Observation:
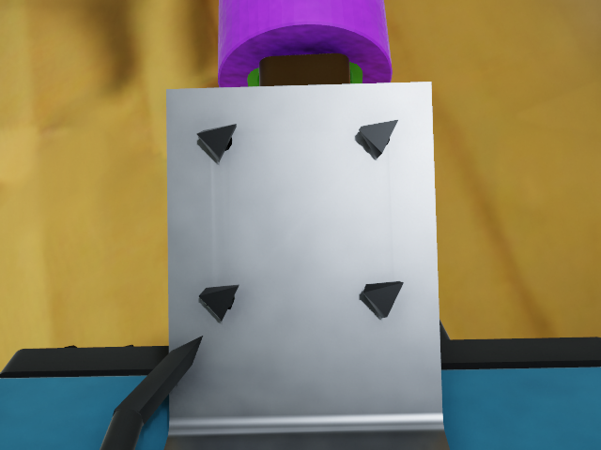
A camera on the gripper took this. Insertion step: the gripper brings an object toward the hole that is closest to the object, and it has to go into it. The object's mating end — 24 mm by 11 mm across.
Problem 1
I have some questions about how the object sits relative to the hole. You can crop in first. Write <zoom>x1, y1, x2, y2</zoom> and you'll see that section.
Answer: <zoom>200, 0, 400, 200</zoom>
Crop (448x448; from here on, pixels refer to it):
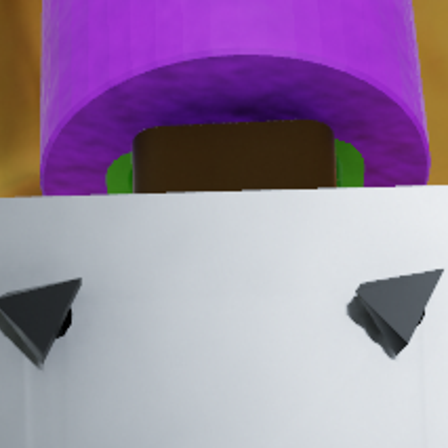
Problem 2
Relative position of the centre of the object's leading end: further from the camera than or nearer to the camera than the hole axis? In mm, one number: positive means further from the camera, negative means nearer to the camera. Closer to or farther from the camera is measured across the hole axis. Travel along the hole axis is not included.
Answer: -10.9
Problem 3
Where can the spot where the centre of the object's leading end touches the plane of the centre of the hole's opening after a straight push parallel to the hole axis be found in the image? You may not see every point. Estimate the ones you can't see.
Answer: [232, 130]
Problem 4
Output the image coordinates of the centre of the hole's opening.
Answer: [235, 185]
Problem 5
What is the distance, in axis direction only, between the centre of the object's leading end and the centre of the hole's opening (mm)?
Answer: 2.4
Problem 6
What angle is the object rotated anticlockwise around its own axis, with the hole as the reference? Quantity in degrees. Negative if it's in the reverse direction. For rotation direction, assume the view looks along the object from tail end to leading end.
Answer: 0
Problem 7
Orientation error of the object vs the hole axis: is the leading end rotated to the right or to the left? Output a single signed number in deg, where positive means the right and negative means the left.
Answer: 1
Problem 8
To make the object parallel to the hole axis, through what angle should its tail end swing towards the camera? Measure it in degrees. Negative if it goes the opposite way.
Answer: 8
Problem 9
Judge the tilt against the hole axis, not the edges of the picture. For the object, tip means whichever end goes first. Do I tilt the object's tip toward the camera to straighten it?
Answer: No.
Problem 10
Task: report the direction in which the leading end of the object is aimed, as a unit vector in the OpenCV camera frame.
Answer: [-0.02, -0.95, 0.30]
